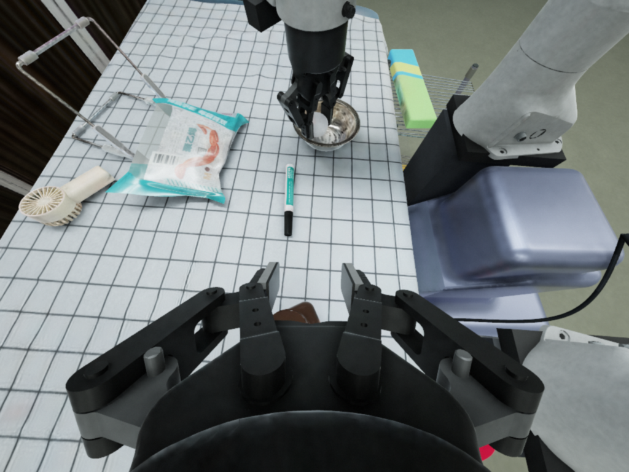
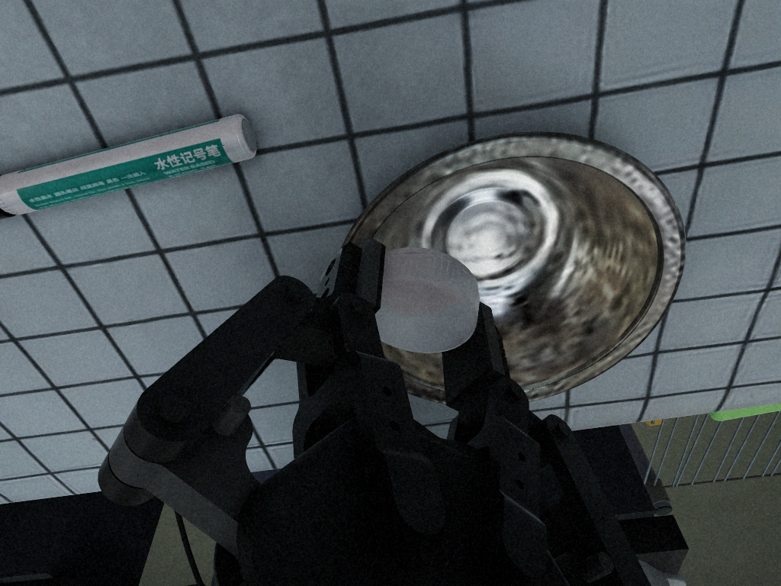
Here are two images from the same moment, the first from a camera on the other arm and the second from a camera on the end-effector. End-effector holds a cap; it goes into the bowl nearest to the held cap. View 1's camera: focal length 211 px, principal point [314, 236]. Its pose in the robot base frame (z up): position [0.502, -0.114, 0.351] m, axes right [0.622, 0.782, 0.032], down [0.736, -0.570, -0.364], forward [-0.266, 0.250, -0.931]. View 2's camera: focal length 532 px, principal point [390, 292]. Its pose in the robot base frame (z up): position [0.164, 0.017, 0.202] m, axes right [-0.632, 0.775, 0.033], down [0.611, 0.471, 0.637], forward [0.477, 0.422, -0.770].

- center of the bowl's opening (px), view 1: [326, 120]
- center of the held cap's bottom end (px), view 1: [315, 127]
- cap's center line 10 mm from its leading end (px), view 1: [316, 123]
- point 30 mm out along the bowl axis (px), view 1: [328, 106]
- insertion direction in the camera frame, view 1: [-0.03, 0.36, 0.93]
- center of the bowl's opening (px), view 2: [502, 300]
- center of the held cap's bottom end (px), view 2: [421, 287]
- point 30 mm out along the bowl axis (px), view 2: [519, 356]
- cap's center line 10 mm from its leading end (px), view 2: [417, 309]
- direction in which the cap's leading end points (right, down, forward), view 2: [0.18, -0.75, 0.64]
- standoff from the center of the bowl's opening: 10.0 mm
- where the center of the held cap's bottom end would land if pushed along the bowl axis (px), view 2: [419, 270]
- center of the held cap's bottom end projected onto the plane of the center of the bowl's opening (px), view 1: [315, 131]
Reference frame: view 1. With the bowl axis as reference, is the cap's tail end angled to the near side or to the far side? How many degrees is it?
near side, 13.9°
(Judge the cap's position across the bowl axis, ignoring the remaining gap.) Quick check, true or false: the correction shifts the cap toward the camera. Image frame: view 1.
False
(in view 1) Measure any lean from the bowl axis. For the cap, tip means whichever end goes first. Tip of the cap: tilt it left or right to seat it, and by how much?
Right by 8.0°
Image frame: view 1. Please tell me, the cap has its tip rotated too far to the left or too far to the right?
Too far to the left.
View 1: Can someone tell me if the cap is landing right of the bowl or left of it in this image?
It's landing left of it.
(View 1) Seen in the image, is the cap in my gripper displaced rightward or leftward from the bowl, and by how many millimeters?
Leftward, 20.0 mm
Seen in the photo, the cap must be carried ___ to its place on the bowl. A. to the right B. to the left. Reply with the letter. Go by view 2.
A
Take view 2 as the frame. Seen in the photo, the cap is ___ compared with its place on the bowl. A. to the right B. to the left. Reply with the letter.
B
